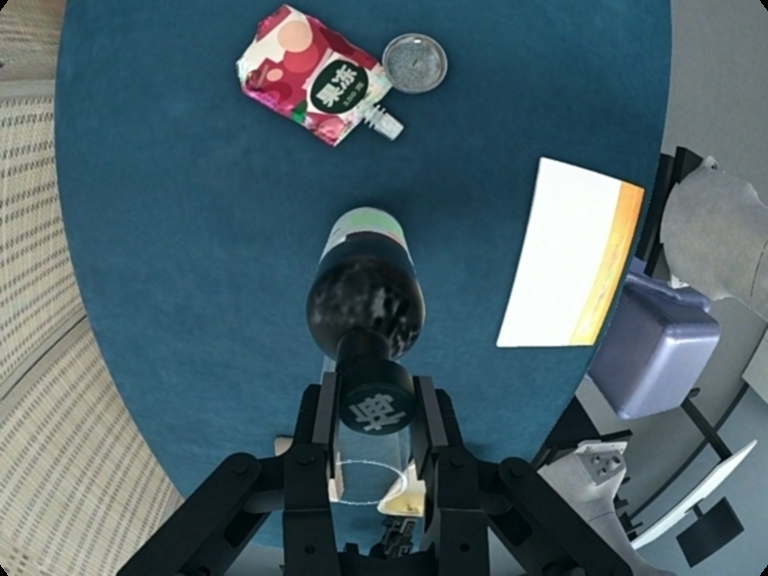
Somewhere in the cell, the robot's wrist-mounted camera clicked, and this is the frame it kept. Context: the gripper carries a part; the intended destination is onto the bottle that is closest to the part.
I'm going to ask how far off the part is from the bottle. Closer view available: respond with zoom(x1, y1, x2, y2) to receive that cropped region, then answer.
zoom(320, 290, 480, 450)
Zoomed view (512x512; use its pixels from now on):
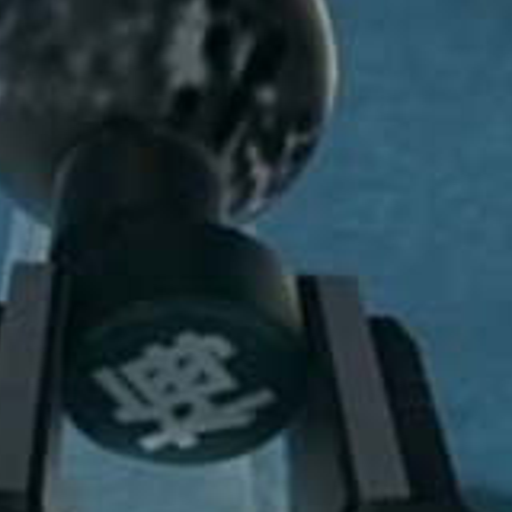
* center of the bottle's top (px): (139,275)
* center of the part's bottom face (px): (180,309)
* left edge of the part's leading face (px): (63,309)
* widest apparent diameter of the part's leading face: 233 px
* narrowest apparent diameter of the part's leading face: 170 px
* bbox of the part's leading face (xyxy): [63, 218, 297, 388]
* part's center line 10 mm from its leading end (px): (182,364)
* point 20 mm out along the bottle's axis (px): (137,389)
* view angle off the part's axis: 43°
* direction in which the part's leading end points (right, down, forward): [-0.04, -0.43, 0.90]
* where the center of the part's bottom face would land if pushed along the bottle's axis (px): (179,283)
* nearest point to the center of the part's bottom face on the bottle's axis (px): (139,301)
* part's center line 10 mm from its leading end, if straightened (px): (182,366)
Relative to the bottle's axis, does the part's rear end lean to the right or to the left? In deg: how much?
0°
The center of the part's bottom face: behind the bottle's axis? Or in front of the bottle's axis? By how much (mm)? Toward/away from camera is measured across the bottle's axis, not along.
1.5 mm behind
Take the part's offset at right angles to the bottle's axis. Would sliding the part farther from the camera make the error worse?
Yes
